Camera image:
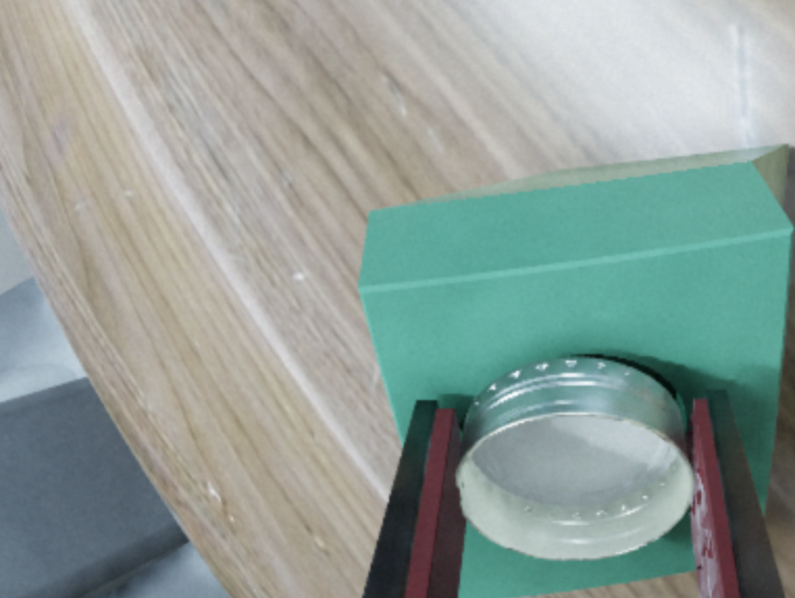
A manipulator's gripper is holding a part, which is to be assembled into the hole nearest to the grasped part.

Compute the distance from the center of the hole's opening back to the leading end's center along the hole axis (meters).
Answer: 0.0024
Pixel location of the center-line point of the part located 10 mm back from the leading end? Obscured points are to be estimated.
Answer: (574, 478)
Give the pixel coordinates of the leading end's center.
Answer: (573, 434)
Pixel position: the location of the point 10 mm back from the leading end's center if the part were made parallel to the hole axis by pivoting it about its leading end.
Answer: (581, 477)
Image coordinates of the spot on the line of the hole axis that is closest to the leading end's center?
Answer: (575, 449)
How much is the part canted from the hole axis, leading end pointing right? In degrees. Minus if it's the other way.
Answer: 7
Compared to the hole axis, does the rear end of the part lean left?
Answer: Yes
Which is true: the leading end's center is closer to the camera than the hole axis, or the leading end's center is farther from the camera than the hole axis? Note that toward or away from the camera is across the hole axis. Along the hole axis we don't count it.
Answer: Closer
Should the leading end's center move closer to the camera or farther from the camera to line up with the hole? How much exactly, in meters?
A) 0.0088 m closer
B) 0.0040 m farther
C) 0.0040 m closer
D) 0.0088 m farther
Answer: B
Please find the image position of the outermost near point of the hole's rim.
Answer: (559, 356)
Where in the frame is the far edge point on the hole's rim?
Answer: (585, 508)
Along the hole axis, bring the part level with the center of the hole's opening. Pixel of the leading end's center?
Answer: (571, 425)
